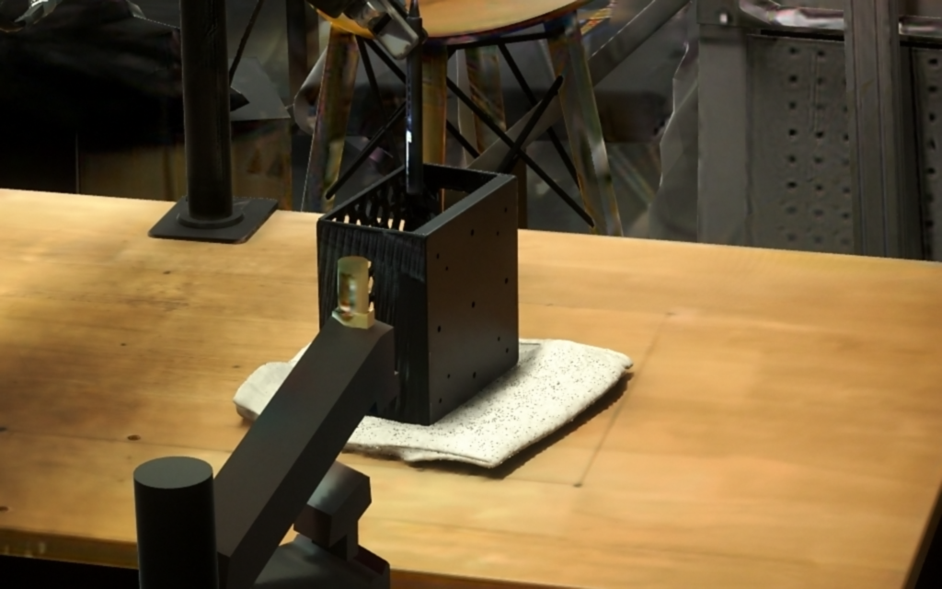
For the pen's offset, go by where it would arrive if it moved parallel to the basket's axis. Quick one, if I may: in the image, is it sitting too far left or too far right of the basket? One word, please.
right

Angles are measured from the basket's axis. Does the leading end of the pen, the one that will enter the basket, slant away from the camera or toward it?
toward
